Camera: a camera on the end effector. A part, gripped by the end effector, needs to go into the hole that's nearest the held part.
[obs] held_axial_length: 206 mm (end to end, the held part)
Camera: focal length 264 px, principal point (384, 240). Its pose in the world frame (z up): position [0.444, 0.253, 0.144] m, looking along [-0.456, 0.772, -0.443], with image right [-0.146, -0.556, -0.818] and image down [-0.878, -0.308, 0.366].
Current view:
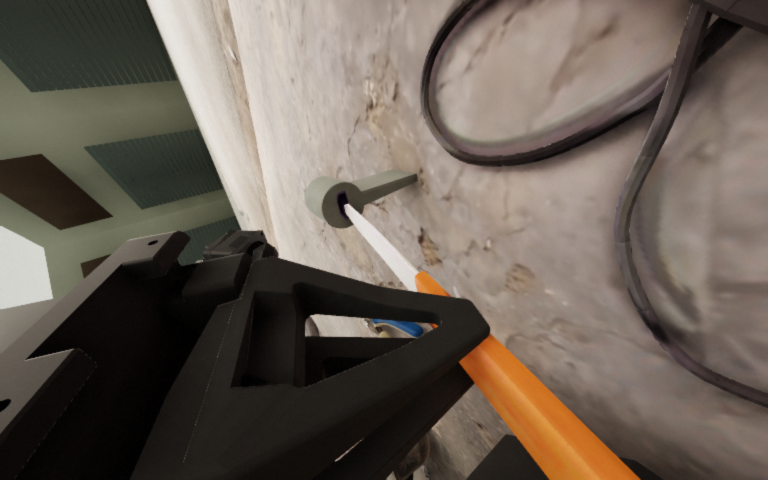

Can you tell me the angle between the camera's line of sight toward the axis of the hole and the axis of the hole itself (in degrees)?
29°
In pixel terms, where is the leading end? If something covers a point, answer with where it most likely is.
(345, 208)
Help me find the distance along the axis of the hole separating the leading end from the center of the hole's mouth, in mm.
3.2 mm
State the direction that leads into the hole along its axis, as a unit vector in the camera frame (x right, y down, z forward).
[-0.56, -0.31, 0.77]
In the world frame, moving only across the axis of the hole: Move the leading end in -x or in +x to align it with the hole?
+x
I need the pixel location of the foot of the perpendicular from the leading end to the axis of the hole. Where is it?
(346, 206)
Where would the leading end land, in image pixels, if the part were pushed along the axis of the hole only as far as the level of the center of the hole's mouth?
(343, 207)
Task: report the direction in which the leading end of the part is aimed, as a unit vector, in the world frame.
[0.10, 0.98, -0.16]
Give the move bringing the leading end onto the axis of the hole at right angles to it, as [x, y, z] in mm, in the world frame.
[1.3, 0.0, -0.7]
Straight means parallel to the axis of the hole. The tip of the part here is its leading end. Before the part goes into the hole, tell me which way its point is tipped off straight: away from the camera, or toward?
Away
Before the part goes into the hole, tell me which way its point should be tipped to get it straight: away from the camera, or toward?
Toward
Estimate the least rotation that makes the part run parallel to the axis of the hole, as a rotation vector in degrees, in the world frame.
[9, 0, 6]
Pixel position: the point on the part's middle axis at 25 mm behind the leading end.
(357, 222)
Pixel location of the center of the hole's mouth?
(344, 206)
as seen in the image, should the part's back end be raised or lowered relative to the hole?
it should be raised.
